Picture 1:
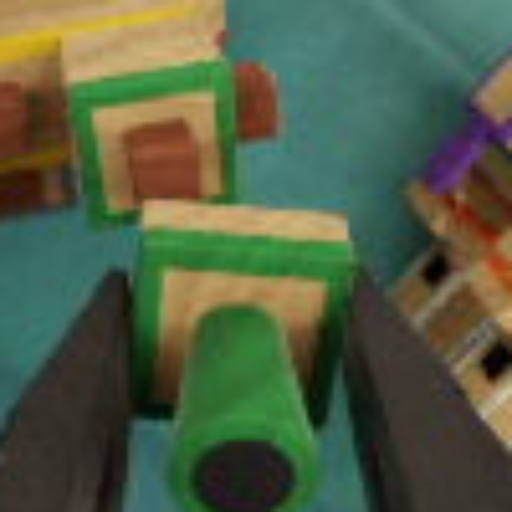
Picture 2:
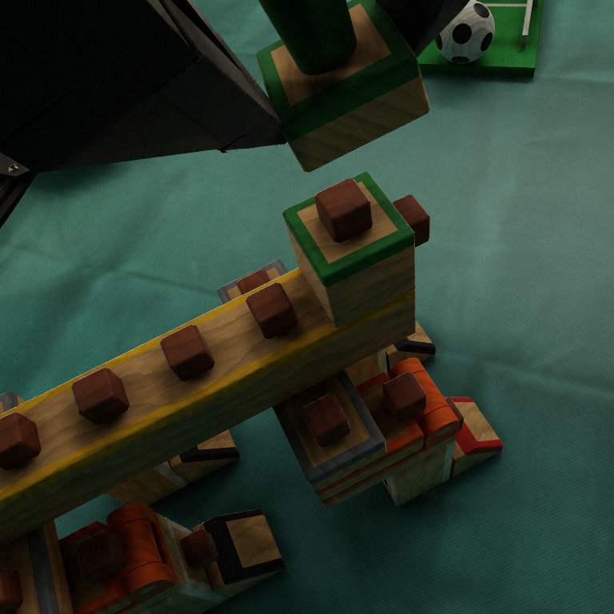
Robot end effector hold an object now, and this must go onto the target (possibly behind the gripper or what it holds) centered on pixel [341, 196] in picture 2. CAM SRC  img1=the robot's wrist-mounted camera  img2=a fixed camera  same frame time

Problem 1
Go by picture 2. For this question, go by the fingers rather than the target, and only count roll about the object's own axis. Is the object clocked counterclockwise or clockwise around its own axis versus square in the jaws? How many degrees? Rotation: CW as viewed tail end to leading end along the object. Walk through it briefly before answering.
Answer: Across its leading end, its midline runs from (292, 137) to (410, 76)
Square in the fingers, that would run from (295, 142) to (405, 71)
So it's rolled about 9° clockwise
So: 9° clockwise
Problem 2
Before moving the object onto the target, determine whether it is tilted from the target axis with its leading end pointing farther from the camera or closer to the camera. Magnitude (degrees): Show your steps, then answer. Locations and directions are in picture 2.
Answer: If it were straight, the object would be seen about 50° from end-on
It's seen about 54° from end-on
Its tail end leans 54 - 50 = 4° farther from the camera, so its leading end points closer to the camera
So: 4° closer
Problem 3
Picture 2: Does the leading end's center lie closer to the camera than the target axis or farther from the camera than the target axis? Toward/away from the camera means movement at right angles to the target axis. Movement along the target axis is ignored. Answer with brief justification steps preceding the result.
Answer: Picture 2: leading end at (349, 107), target at (341, 196)
Picture 1: leading end at (234, 292), target at (168, 180)
Let g be the gap along the axis, d the offset away from picture 2's camera, and s the offset to the right in picture 2
s ≈ 5.6 mm
In picture 2 it looks 20.6 mm out along the axis: 0.67 g + 0.75 d - 0.02 s = 20.6
In picture 1 it looks 20.5 mm out along the axis: 0.51 g - 0.73 d + 0.46 s = 20.5
Solving: g = 32.8 mm, d = -1.7 mm
So: Closer
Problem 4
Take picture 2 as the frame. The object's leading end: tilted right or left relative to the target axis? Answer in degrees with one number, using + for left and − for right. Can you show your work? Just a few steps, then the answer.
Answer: Leading end at (349, 107)
20 mm back along its center line: (319, 36)
If it were straight, that would be at (340, 33)
The difference has a component of 20.8 px left
At about 4.68 px/mm, that's 20.8 / 4.68 = 4.4 mm
Its tail end leans asin(4.4 / 20) = 13° that way, so its leading end points right
So: -13
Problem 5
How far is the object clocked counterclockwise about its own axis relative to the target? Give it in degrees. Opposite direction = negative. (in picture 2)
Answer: -11
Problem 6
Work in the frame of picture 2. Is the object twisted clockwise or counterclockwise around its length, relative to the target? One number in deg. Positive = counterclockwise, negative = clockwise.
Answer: -11
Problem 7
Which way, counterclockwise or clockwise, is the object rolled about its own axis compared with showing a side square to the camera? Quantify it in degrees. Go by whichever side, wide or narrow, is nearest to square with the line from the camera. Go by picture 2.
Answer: 2° counterclockwise
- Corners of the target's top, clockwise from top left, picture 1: (130, 157), (199, 145), (205, 203), (139, 215)
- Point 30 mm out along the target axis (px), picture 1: (200, 270)
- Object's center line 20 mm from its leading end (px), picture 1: (237, 359)
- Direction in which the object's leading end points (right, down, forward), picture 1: [0.02, -0.44, 0.90]
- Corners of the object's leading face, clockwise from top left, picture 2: (279, 102), (389, 44), (433, 113), (306, 177)
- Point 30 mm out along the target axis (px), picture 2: (328, 116)
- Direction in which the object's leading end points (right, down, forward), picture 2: [0.38, 0.50, 0.78]
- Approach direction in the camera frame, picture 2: [0.16, 0.51, 0.85]
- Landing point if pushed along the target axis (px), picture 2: (361, 197)
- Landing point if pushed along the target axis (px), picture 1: (194, 192)
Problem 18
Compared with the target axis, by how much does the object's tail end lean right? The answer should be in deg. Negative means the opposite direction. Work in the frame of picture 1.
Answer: -9
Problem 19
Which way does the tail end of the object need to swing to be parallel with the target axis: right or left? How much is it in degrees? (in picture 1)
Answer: 9° right
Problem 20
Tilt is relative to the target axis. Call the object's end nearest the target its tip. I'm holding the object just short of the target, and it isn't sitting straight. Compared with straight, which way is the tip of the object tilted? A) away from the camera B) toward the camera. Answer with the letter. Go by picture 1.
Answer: A
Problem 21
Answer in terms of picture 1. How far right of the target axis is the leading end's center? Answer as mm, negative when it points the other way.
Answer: +3.8
